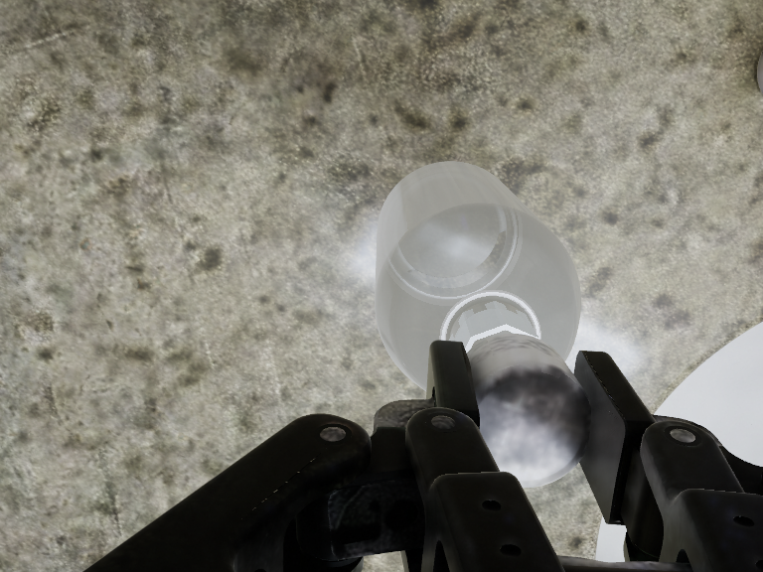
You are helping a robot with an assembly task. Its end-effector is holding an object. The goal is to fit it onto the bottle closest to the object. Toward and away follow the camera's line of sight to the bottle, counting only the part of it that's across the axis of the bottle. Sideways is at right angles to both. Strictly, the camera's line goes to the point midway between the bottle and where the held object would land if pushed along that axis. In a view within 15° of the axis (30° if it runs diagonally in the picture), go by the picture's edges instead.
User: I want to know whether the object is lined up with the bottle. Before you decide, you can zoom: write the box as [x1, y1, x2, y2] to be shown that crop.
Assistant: [390, 300, 600, 510]
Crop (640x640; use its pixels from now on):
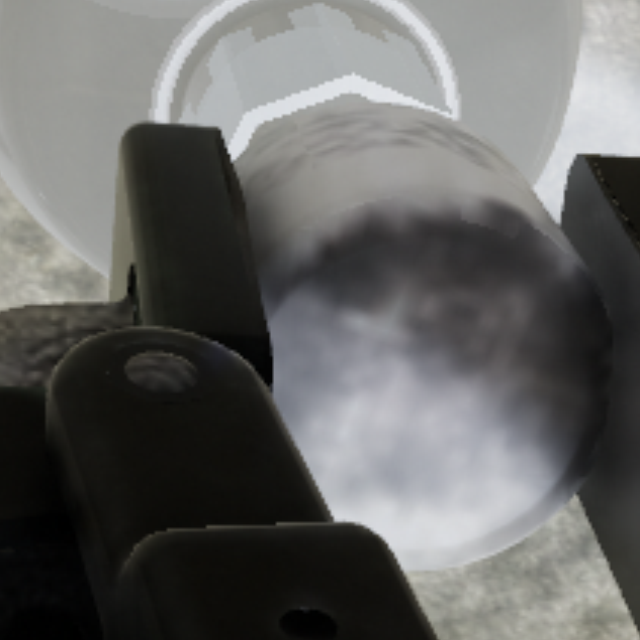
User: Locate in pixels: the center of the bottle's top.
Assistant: (342, 211)
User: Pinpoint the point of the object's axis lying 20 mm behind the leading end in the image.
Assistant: (413, 383)
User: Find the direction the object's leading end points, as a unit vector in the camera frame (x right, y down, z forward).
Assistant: [0.01, -0.22, 0.97]
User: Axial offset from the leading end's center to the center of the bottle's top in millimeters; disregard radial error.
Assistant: 7.4 mm
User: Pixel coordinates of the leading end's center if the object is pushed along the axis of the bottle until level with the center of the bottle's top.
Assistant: (353, 240)
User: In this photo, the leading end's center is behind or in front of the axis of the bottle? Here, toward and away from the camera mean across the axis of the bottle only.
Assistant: Behind
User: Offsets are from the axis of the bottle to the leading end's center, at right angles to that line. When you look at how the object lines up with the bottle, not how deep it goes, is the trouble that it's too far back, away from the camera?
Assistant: Yes
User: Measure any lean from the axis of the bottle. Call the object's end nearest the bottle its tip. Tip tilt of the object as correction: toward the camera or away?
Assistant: As correction, the tip should be tilted 3° toward the camera.
